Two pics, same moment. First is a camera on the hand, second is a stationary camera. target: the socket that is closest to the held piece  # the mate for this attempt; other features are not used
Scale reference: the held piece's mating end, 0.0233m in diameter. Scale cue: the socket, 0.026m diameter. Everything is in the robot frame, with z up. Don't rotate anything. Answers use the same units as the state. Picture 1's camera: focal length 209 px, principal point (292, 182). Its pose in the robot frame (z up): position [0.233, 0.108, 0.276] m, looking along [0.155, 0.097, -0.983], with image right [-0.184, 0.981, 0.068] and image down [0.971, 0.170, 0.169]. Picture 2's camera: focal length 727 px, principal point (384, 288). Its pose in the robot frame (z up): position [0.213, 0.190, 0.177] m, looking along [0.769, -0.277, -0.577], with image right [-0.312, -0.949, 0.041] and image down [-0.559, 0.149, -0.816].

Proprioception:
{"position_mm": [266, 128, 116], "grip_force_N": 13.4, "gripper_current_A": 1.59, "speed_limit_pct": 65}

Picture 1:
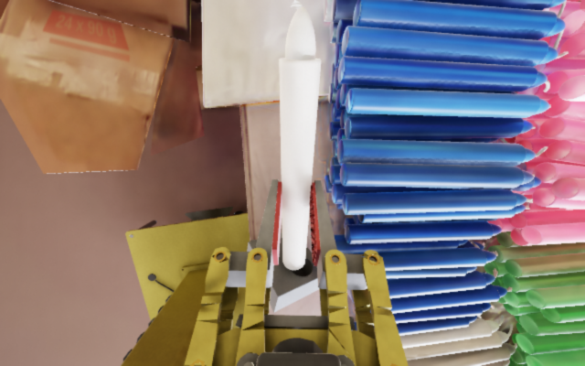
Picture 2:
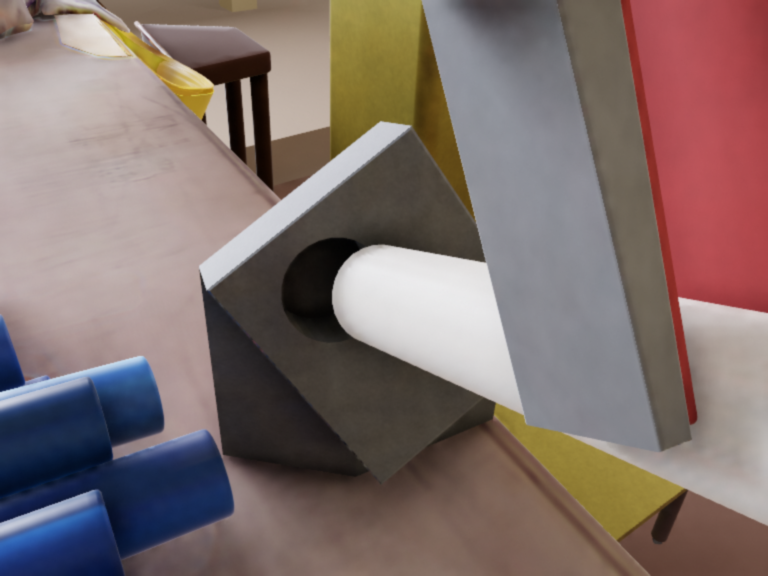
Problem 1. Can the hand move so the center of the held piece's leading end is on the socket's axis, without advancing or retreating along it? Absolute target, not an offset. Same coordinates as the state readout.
[266, 136, 116]
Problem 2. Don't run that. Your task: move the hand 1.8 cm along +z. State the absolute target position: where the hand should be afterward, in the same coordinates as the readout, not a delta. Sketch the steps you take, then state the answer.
Now at [266, 128, 116]
Move by [0, 0, 18]
x: 266 + 0 = 266
y: 128 + 0 = 128
z: 116 + 18 = 134
Final answer: [266, 128, 134]
